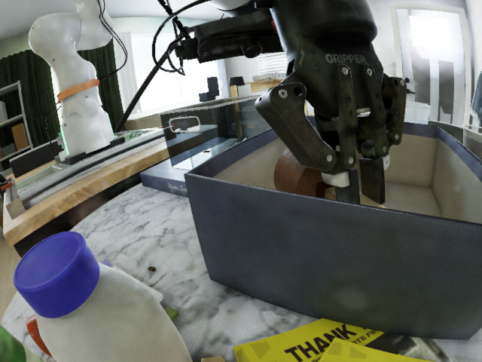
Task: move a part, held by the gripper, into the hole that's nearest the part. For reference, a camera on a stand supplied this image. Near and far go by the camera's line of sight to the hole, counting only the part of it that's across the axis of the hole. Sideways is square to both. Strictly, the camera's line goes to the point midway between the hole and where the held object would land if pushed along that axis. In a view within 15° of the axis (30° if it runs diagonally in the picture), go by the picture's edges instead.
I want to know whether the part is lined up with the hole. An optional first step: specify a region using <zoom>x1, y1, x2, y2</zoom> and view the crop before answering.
<zoom>280, 150, 380, 250</zoom>
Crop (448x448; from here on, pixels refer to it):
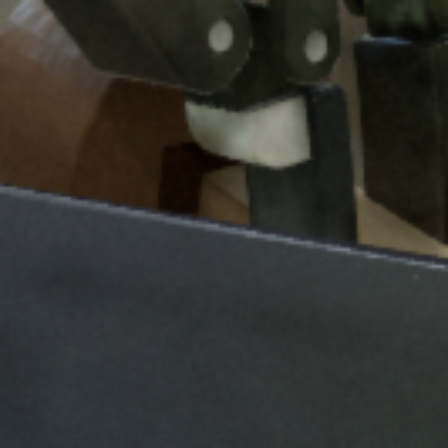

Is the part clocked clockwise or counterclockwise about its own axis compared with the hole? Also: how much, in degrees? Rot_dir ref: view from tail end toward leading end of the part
3° counterclockwise

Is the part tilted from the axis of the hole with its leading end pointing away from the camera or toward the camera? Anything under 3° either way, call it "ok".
ok

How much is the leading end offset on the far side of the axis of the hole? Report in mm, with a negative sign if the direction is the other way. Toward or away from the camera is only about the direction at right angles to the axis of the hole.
8

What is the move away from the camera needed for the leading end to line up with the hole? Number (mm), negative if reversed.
-8

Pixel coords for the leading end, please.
(245, 192)

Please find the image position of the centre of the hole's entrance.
(213, 173)

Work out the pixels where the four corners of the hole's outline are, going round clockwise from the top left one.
(163, 146), (267, 126), (257, 197), (155, 222)

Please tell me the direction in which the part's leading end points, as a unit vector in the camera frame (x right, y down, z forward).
[-0.30, -0.37, 0.88]

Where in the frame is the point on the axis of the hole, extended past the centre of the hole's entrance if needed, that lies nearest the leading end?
(223, 180)

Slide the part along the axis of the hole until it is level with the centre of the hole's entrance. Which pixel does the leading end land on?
(236, 185)

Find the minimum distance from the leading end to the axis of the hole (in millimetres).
8
